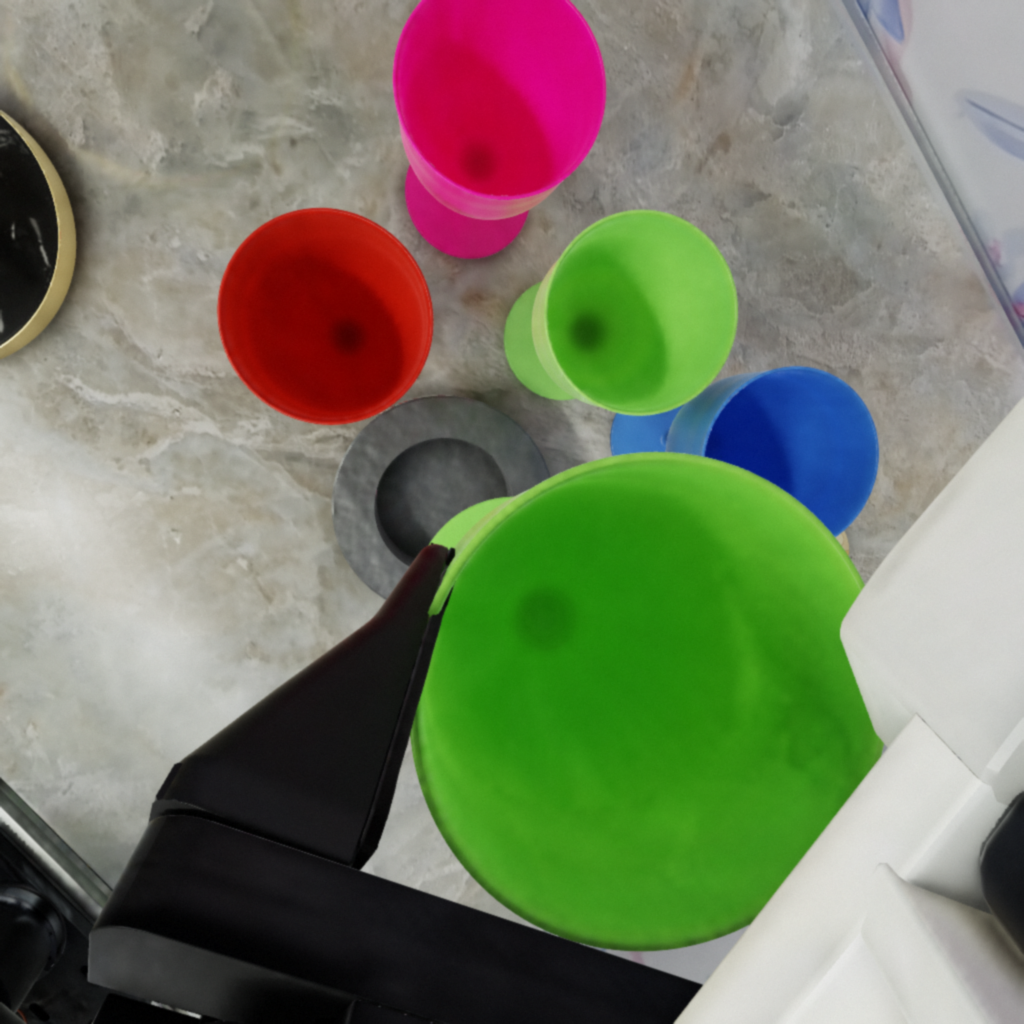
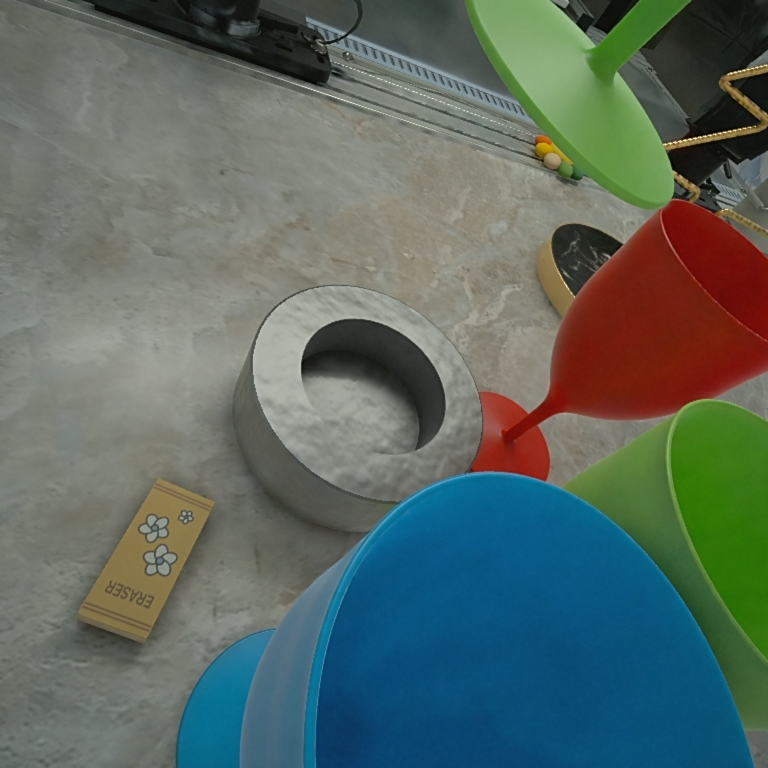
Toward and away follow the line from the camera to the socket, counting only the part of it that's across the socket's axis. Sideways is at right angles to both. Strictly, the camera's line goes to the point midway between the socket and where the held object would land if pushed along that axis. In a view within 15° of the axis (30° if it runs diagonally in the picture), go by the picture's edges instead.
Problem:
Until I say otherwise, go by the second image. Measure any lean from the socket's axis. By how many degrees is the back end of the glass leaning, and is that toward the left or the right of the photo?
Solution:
9°, toward the right.

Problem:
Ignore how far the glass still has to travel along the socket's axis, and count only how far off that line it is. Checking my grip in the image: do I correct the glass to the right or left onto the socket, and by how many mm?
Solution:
Right, 7.2 mm

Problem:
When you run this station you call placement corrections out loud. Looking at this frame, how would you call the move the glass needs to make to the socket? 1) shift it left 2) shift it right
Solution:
2

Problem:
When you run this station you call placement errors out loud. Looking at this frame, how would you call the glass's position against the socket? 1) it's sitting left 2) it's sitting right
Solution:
1

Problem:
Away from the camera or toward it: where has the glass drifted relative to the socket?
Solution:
Toward it

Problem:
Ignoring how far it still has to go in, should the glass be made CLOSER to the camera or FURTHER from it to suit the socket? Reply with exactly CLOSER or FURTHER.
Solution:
FURTHER
